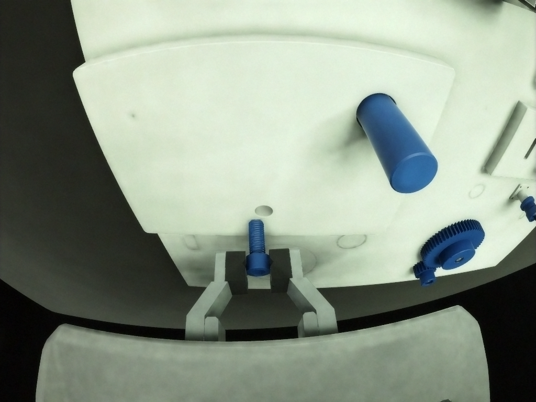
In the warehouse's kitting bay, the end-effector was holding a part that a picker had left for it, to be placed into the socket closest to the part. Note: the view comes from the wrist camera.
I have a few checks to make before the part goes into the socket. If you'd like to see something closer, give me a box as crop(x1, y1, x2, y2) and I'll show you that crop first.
crop(190, 180, 290, 280)
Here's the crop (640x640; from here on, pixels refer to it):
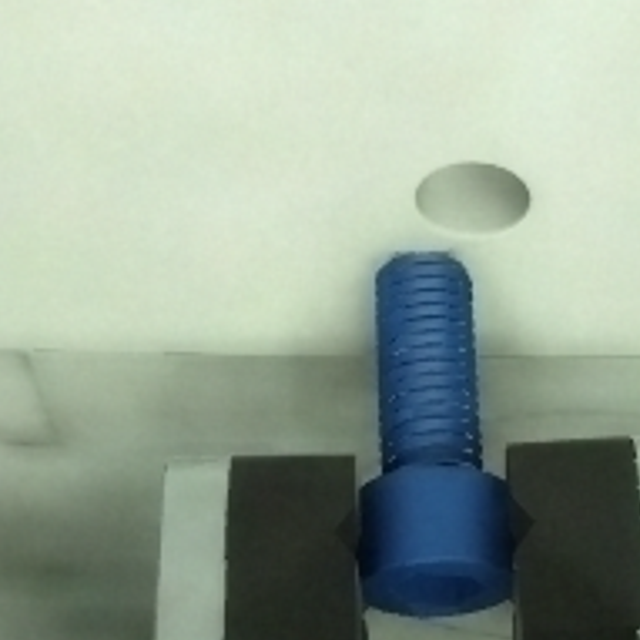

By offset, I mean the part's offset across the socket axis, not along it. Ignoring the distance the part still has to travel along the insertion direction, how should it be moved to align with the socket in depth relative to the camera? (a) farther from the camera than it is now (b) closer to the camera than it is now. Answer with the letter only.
b

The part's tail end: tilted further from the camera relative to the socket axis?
yes

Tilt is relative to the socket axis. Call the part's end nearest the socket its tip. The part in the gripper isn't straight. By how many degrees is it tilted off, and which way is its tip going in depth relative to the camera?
6°, tip toward the camera

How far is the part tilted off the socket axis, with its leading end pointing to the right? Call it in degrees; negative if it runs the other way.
-4

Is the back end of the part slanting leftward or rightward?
It slants rightward.
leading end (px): (423,277)
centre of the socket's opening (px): (472,202)
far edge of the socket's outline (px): (471,237)
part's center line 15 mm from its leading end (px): (432,437)
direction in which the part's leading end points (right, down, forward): [-0.07, -0.81, 0.59]
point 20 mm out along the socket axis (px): (469,411)
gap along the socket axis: 1.1 mm
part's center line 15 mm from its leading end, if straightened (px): (417,428)
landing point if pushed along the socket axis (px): (423,267)
